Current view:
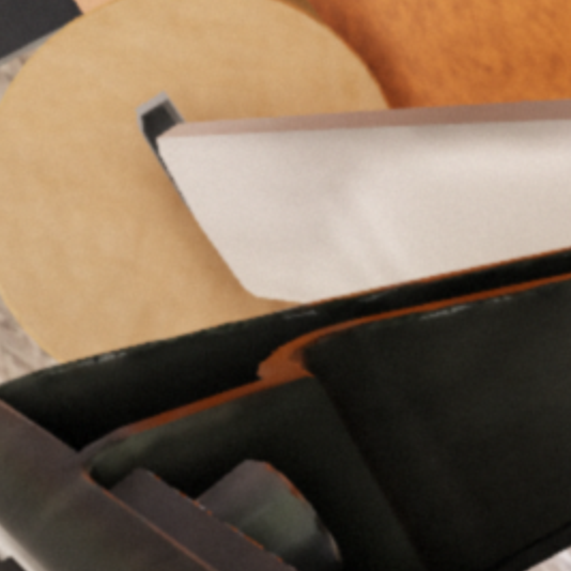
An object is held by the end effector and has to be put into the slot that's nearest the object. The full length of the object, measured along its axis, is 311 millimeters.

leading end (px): [213, 214]
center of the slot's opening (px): [203, 189]
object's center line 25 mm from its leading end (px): [297, 220]
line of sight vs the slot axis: 6°

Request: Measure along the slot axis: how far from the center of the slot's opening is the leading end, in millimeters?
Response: Can't tell exactly when looking along the axis: roughly 7 to 31 mm. A side view would settle it.
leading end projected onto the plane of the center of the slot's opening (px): [202, 213]

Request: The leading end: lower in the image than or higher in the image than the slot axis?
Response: lower

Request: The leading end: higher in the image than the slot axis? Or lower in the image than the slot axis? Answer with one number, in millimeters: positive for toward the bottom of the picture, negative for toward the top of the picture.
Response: 3.7

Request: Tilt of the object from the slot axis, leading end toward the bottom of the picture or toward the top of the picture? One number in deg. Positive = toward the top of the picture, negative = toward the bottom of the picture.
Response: 1

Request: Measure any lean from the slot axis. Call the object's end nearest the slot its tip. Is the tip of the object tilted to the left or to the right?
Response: The tip is tilted to the left.

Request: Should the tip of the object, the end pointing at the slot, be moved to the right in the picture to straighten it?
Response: Yes
